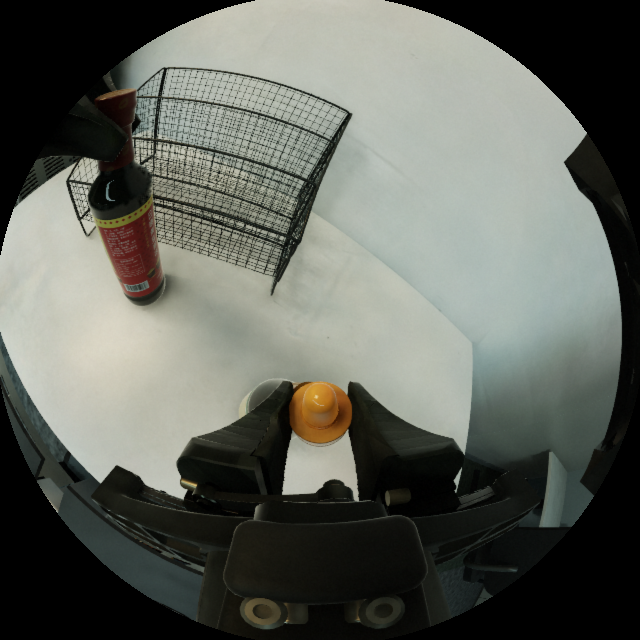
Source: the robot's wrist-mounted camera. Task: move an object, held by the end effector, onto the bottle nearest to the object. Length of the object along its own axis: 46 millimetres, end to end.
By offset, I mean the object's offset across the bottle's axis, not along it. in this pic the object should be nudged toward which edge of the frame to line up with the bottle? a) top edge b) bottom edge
a
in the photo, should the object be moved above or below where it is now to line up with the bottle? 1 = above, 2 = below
1
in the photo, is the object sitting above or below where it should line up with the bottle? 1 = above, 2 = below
2
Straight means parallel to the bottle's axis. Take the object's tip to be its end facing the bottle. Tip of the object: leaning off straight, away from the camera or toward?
Away
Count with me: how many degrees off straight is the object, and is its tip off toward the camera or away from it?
23 degrees, away from the camera.
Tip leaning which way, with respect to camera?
Away from the camera.
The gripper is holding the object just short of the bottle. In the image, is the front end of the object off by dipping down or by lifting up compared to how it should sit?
down
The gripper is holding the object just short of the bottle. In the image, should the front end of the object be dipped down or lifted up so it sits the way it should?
up
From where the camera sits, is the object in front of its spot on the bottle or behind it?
in front
